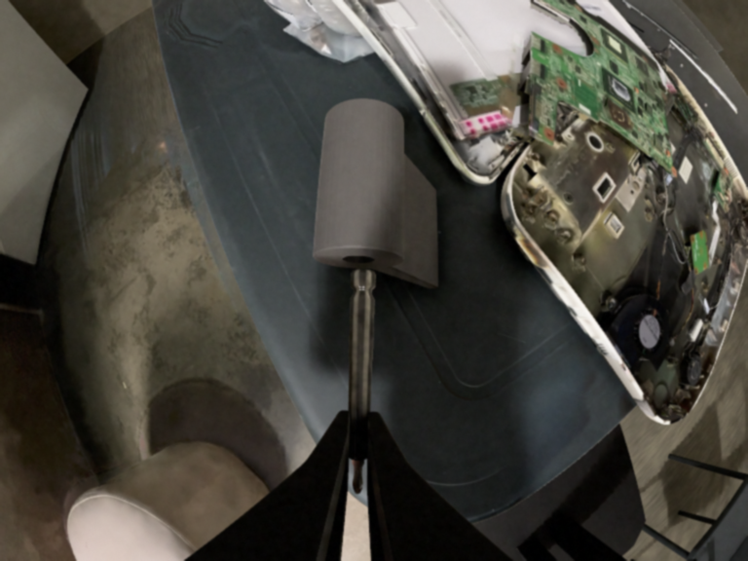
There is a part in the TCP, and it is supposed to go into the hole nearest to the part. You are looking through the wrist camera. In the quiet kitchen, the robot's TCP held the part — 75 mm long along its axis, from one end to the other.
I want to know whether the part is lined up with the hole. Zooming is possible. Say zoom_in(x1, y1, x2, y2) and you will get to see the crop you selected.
zoom_in(290, 230, 440, 380)
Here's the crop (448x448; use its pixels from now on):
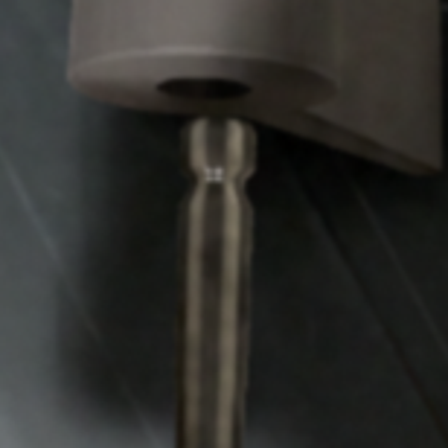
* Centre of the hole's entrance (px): x=204, y=88
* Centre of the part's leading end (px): x=218, y=122
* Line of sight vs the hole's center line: 77°
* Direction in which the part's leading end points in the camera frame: [0.03, -0.99, 0.12]
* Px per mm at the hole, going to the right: 9.0
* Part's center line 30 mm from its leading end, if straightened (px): x=209, y=408
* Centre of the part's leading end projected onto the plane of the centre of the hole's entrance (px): x=219, y=80
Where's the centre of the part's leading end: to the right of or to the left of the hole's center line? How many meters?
Right, 0.0017 m
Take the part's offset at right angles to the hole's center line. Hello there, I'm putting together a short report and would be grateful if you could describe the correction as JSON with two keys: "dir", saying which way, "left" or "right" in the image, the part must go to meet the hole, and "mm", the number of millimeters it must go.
{"dir": "left", "mm": 1.7}
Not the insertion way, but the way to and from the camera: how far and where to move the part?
4.0 mm farther from the camera
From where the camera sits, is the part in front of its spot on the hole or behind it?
in front
